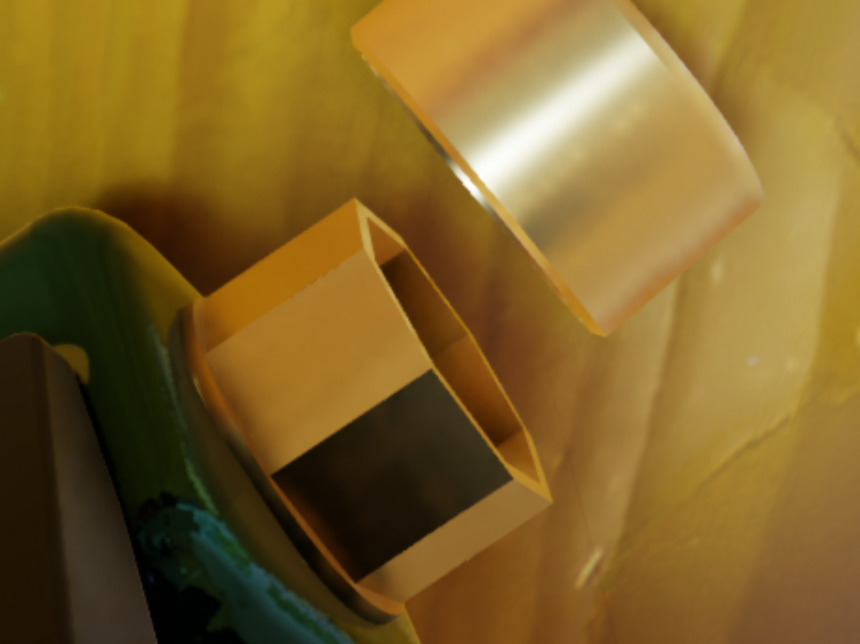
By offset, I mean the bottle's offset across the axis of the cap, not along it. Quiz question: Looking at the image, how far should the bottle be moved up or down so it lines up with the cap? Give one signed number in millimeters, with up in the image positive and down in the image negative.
+8 mm

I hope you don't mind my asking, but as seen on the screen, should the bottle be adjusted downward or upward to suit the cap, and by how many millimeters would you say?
Upward, 8 mm

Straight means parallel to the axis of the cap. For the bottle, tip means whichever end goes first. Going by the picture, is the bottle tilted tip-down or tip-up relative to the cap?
tip-down

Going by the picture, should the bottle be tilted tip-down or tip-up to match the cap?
tip-up

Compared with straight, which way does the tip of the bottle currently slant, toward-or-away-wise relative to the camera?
Toward the camera

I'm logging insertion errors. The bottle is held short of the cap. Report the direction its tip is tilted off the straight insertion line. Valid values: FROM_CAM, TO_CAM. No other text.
TO_CAM
